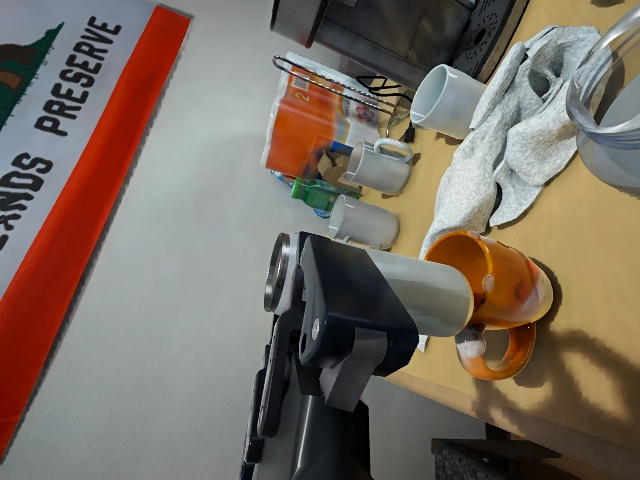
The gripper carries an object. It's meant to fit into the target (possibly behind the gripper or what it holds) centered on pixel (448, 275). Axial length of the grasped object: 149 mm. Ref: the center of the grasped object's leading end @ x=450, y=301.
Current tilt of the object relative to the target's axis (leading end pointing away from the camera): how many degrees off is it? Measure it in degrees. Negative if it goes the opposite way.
2
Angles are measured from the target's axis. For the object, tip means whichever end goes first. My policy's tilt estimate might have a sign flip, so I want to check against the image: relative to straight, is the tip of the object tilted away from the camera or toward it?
The tip is tilted away from the camera.
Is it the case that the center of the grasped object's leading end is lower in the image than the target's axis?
yes
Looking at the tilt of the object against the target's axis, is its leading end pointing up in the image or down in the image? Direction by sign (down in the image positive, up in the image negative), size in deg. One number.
-1
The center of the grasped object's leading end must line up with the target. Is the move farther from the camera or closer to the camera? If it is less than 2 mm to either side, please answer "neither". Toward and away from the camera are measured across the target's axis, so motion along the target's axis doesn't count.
farther
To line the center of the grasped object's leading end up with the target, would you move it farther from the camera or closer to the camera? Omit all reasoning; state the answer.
farther
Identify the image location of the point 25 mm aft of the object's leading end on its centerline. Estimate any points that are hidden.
x=425, y=297
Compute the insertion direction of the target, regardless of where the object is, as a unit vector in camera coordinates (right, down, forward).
[0.94, 0.23, 0.25]
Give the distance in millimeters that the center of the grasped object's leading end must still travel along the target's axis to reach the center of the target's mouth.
11.1 mm
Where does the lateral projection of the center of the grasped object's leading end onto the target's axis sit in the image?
x=438, y=273
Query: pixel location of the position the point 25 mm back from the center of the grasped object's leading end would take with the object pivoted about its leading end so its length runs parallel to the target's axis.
x=425, y=296
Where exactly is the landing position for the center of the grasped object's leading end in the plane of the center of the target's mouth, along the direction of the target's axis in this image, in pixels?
x=461, y=303
